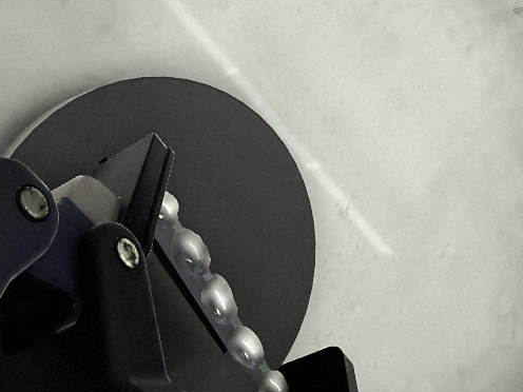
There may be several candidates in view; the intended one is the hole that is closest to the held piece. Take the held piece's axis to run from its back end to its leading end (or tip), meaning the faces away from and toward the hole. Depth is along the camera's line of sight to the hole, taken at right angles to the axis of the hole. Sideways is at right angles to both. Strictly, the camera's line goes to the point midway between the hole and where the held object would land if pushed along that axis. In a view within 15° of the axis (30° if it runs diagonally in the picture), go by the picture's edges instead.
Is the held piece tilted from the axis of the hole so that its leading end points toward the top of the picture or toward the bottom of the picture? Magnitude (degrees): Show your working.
Leading end at (175, 262)
30 mm back along its center line: (215, 294)
If it were straight, that would be at (220, 287)
The difference has a component of 8.4 px toward the bottom of the picture
At about 4.11 px/mm, that's 8.4 / 4.11 = 2.0 mm
Its back end leans asin(2.0 / 30) = 4° that way, so its leading end points toward the top of the picture
Answer: Up, 4 degrees
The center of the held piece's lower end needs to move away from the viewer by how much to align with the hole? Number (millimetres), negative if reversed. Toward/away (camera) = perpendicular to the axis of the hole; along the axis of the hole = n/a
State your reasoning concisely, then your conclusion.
Leading end at (175, 262), hole at (166, 259)
Gap along the axis ≈ 7.9 mm
Pushed straight in, it lands at (165, 257)
Its miss has a component of 0.9 px toward the viewer
Scale that way ≈ 2.86 px/mm
Offset = 0.9 / 2.86 = 0.3 mm
Answer: 0.3
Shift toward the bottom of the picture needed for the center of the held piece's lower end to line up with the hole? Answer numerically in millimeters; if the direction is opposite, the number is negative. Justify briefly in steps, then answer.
Leading end at (175, 262), hole at (166, 259)
Gap along the axis ≈ 7.9 mm
Pushed straight in, it lands at (165, 257)
Its miss has a component of 1.3 px toward the top of the picture
Scale that way ≈ 3.25 px/mm
Offset = 1.3 / 3.25 = 0.4 mm
Answer: 0.4
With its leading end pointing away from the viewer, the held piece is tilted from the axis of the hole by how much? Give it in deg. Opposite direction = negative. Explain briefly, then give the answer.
If it were straight, the held piece would be seen about 26° from end-on
It's seen about 25° from end-on
Its back end leans 26 - 25 = 1° toward the viewer, so its leading end points away from the viewer
Answer: 1
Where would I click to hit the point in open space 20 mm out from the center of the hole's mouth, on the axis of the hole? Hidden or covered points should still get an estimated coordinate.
(192, 273)
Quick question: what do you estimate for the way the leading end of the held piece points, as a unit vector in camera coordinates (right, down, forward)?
[-0.34, 0.03, 0.94]
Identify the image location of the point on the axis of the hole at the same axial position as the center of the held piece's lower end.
(175, 264)
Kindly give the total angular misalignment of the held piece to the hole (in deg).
4 degrees
